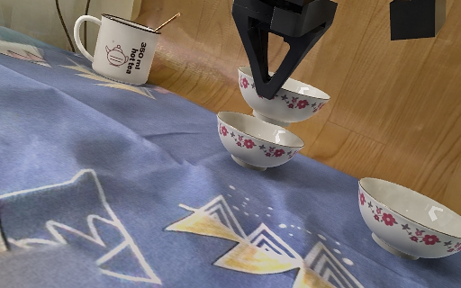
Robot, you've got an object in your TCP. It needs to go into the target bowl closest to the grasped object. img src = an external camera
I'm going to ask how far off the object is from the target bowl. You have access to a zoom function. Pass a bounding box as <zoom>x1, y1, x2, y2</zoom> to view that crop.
<zoom>190, 30, 380, 220</zoom>
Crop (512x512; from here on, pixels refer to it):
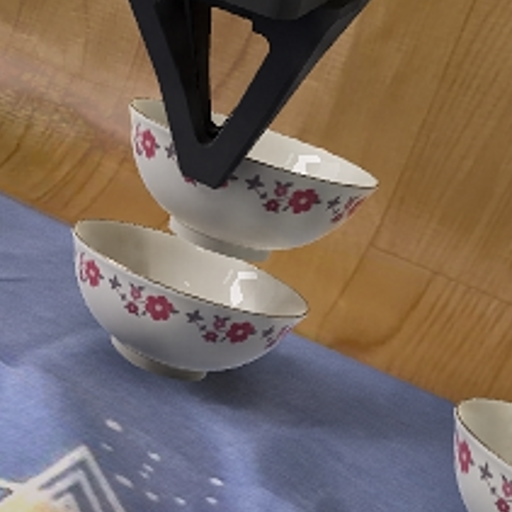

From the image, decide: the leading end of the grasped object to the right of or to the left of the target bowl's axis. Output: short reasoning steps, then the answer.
Bottom at (218, 240), target bowl at (191, 265)
Gap along the axis ≈ 12.2 mm
Pushed straight in, it lands at (207, 271)
Its miss has a component of 17.3 px to the right
Scale that way ≈ 2.74 px/mm
Offset = 17.3 / 2.74 = 6.3 mm
So: right

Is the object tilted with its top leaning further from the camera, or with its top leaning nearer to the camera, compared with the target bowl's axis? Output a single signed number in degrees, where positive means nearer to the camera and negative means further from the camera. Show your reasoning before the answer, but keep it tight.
If it were straight, the object would be seen about 80° from end-on
It's seen about 77° from end-on
Its top leans 80 - 77 = 3° nearer to the camera, so its bottom points further from the camera
So: 3

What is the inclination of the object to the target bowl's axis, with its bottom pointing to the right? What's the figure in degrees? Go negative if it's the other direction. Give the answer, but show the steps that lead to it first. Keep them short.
Bottom at (218, 240)
30 mm back along its center line: (246, 162)
If it were straight, that would be at (248, 162)
The difference has a component of 1.6 px to the left
At about 2.85 px/mm, that's 1.6 / 2.85 = 0.6 mm
Its top leans asin(0.6 / 30) = 1° that way, so its bottom points to the right
So: 1
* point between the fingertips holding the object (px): (201, 176)
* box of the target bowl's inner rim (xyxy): [78, 220, 305, 314]
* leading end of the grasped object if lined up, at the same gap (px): (202, 234)
